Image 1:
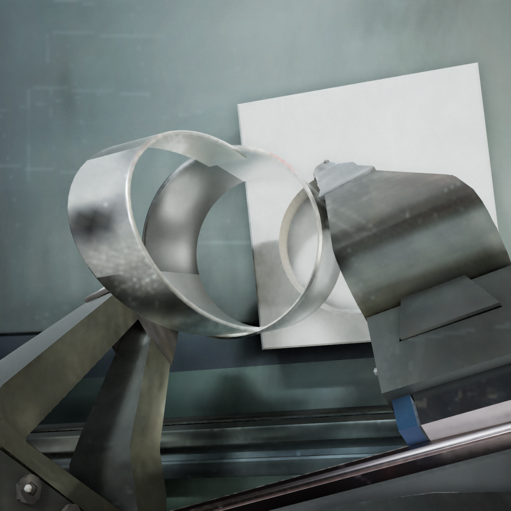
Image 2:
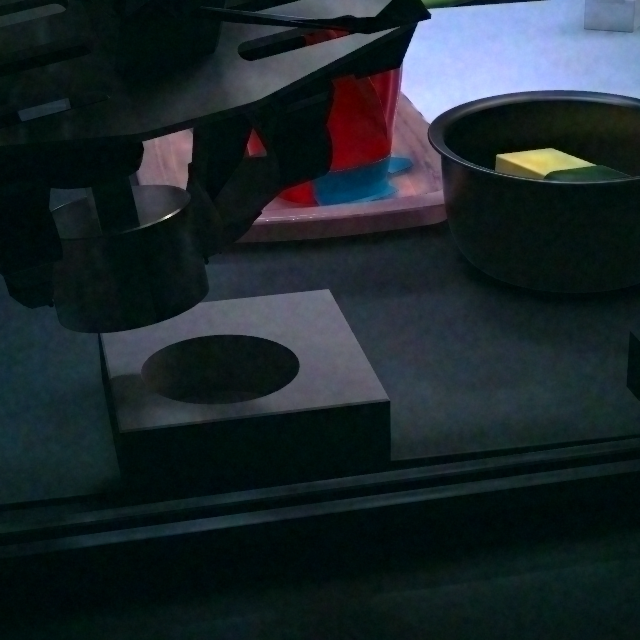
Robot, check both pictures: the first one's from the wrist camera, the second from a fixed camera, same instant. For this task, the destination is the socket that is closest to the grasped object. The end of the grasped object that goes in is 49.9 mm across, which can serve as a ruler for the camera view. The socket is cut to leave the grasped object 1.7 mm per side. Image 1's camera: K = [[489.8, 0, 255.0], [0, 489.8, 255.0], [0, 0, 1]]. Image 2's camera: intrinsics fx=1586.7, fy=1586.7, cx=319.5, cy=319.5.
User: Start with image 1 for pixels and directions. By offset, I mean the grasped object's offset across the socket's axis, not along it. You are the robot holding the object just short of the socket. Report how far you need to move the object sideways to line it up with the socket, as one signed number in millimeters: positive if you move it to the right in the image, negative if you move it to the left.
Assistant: +26.9 mm
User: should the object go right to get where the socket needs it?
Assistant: yes
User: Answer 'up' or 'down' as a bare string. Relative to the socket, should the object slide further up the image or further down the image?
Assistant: up
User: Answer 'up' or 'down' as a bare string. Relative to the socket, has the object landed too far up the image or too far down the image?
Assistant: down
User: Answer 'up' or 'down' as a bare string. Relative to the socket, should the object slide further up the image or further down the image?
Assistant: up
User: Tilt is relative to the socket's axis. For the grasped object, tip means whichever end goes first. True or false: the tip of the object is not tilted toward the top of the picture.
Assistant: True
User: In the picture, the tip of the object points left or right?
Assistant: right
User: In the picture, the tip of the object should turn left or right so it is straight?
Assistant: left
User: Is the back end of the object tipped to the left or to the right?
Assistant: left
